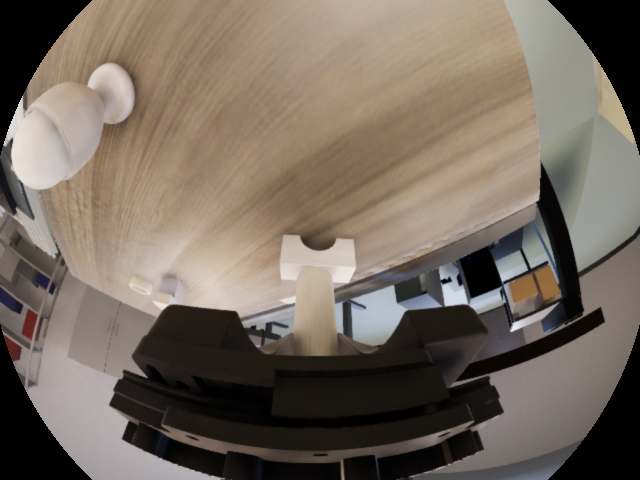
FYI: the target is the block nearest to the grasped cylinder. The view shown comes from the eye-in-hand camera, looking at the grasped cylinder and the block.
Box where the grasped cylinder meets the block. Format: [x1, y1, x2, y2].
[210, 220, 370, 380]
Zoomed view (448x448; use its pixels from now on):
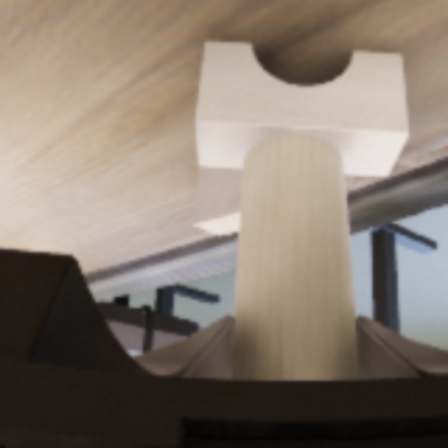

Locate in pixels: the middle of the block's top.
[298, 152]

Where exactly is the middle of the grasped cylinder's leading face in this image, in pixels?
[293, 167]

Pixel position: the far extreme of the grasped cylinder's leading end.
[293, 199]

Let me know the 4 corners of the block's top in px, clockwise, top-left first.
[193, 121], [410, 134], [389, 177], [198, 167]

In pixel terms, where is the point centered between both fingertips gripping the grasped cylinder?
[290, 329]

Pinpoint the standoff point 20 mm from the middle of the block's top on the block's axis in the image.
[297, 213]

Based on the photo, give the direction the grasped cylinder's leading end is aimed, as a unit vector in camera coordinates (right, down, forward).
[-0.02, -0.62, 0.78]

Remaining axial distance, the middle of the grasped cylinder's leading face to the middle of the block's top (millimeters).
5.2 mm

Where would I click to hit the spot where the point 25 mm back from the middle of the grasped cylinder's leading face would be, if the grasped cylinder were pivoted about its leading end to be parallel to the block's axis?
[291, 247]

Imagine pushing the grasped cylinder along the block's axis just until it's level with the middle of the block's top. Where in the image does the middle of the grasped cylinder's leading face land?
[293, 152]

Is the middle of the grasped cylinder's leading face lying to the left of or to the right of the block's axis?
Left

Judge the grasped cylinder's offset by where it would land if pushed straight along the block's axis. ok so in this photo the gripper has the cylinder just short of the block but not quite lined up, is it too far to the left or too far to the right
too far to the left

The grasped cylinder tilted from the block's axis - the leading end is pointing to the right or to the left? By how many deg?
1.2 degrees left

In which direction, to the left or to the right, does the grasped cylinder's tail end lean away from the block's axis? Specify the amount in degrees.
1.2 degrees right

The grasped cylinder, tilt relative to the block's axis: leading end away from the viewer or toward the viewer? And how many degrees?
15.4 degrees away
